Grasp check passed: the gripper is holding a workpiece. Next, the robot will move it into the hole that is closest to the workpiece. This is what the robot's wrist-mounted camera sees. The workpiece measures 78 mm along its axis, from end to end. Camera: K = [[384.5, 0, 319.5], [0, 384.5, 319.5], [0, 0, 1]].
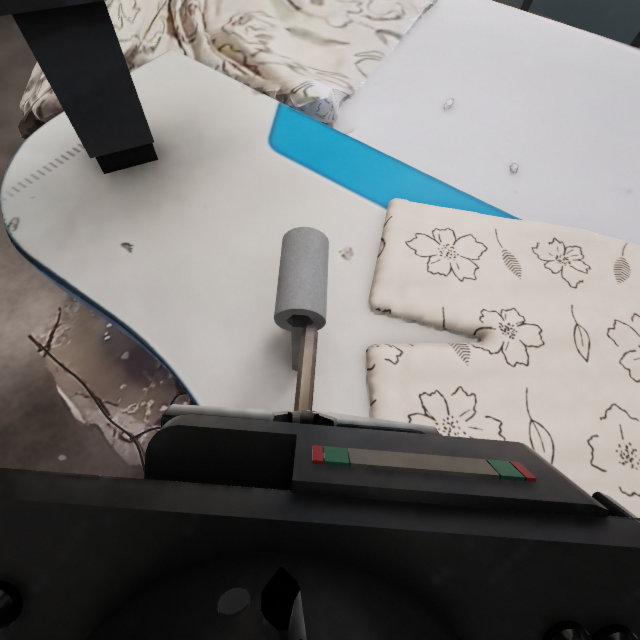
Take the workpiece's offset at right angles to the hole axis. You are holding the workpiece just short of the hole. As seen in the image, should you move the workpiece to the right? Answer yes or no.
No
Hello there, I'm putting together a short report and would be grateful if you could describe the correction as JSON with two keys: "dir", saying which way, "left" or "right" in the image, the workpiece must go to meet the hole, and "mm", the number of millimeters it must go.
{"dir": "left", "mm": 4.4}
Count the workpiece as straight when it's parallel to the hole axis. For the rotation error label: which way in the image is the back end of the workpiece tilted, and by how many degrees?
Left, 2°
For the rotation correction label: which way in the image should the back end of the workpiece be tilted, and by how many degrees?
Right, 2°
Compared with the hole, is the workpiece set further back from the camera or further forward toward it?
Further back
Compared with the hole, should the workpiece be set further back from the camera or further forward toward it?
Further forward
